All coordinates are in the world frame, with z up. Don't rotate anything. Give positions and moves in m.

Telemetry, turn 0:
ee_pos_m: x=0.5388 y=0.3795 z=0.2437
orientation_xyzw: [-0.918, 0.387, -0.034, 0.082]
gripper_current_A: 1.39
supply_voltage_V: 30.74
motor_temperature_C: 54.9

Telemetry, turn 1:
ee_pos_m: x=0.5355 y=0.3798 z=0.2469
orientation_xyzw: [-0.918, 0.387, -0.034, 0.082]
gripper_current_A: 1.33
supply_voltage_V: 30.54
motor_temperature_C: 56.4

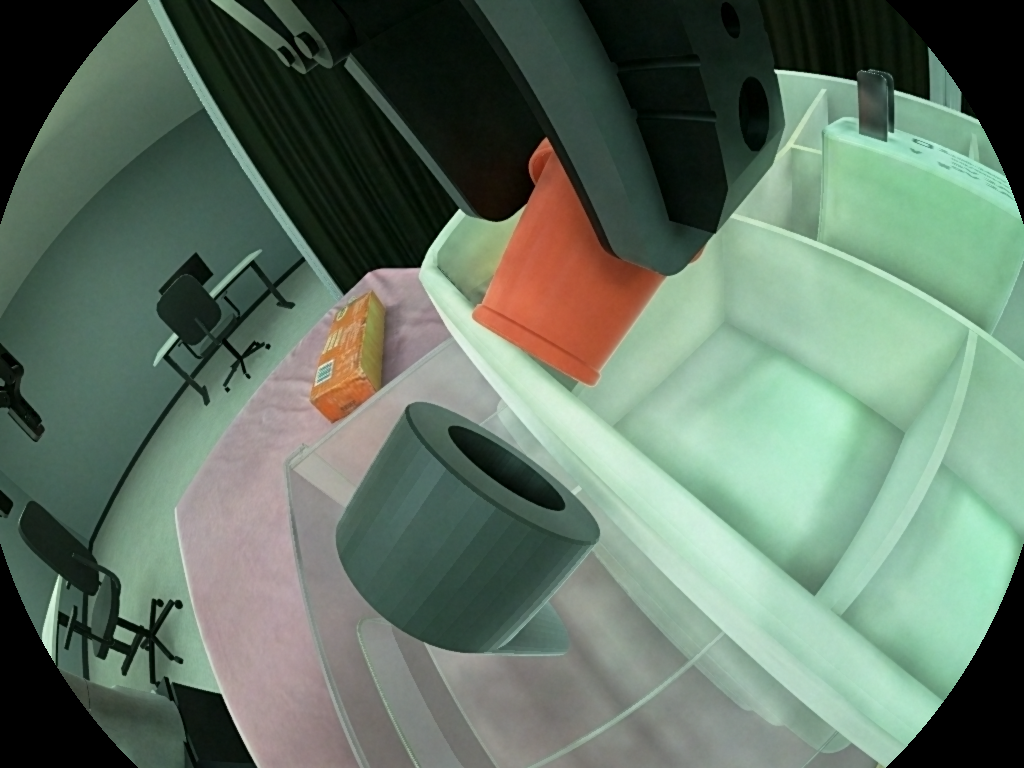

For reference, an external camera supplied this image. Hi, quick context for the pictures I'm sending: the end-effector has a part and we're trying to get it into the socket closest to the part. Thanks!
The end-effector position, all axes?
x=0.5355 y=0.3798 z=0.2469
